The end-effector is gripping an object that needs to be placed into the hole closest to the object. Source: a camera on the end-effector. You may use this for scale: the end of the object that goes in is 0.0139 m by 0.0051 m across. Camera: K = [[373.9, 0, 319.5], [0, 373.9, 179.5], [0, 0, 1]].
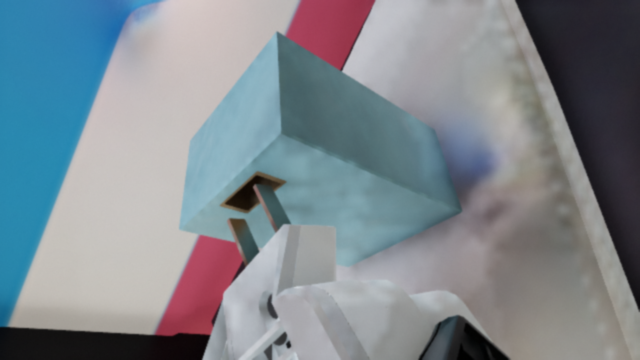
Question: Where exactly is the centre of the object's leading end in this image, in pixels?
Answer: (248, 203)
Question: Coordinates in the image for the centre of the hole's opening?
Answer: (251, 194)
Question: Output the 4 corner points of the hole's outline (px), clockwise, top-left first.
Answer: (224, 204), (256, 174), (281, 183), (248, 210)
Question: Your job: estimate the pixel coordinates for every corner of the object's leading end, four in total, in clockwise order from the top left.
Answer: (255, 183), (271, 185), (242, 221), (226, 221)
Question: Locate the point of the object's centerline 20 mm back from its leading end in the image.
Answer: (281, 272)
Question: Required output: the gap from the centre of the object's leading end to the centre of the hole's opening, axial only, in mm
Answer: 4 mm
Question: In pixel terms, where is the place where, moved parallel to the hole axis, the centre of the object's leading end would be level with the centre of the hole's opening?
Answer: (248, 189)
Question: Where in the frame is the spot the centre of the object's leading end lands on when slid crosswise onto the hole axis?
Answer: (251, 208)
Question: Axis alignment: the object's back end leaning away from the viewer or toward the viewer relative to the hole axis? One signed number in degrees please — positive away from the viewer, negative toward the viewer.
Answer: -6
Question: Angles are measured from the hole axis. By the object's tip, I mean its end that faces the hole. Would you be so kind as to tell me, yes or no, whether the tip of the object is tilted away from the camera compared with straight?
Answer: Yes
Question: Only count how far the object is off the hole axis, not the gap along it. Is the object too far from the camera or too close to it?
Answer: Too close to the camera, by 2 mm.
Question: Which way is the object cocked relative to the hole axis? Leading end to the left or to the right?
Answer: left
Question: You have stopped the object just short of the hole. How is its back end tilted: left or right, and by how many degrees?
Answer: Right, 21°
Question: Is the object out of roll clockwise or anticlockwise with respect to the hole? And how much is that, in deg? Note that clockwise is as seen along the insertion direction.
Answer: clockwise, 3°
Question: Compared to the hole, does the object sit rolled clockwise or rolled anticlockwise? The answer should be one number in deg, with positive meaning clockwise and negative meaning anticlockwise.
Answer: 3
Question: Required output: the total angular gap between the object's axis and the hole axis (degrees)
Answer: 22°
